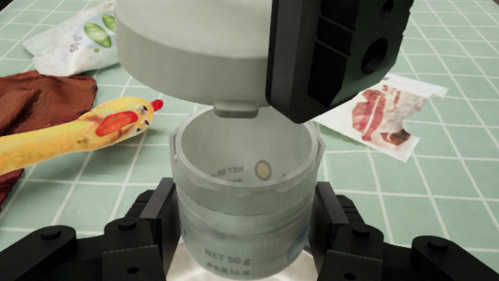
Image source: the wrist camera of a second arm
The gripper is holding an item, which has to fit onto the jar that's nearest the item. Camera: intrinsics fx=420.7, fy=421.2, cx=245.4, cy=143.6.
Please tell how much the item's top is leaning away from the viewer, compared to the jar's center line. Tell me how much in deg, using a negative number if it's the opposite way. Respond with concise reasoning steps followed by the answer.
Lower end at (226, 56)
10 mm back along its center line: (230, 17)
If it were straight, that would be at (226, 17)
The difference has a component of 0.6 px away from the viewer
At about 1.65 px/mm, that's 0.6 / 1.65 = 0.4 mm
Its top leans asin(0.4 / 10) = 2° that way, so its lower end points toward the viewer
Answer: 2
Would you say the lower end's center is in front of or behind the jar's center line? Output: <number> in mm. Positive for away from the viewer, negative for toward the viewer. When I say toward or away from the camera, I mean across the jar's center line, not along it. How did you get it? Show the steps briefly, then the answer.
Lower end at (226, 56), jar at (246, 137)
Gap along the axis ≈ 34.2 mm
Pushed straight on, it lands at (227, 160)
Its miss has a component of 23.1 px toward the viewer
Scale that way ≈ 2.03 px/mm
Offset = 23.1 / 2.03 = 11.4 mm
Answer: -11.4
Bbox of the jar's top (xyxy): [174, 99, 318, 187]
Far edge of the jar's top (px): (246, 99)
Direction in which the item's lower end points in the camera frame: [-0.11, 0.80, 0.59]
